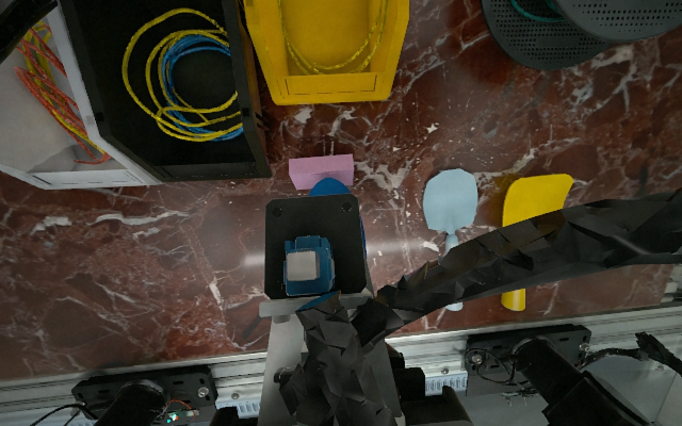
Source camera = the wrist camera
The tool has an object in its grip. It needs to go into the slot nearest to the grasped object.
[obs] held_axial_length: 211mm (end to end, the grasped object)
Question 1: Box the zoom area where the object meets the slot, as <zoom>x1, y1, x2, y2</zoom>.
<zoom>280, 140, 390, 250</zoom>
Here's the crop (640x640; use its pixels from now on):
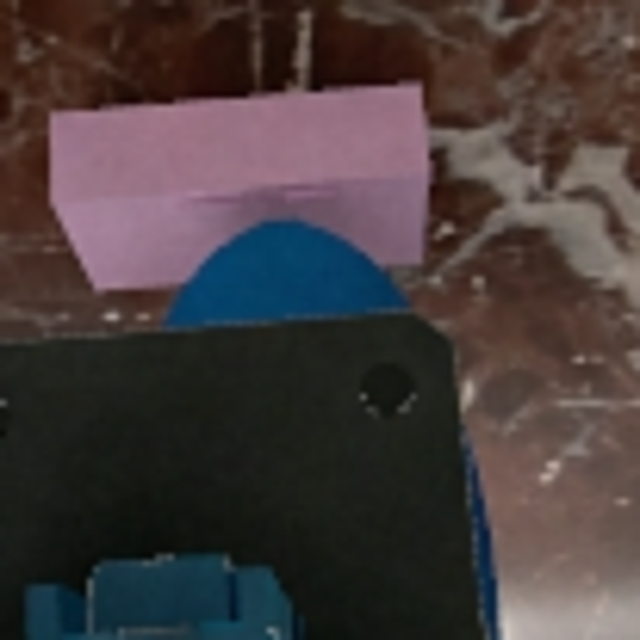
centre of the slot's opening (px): (275, 196)
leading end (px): (280, 220)
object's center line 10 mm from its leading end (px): (283, 270)
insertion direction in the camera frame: [-0.09, -0.95, 0.31]
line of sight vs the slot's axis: 61°
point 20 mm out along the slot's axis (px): (282, 296)
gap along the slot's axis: 4.8 mm
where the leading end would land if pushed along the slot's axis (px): (278, 197)
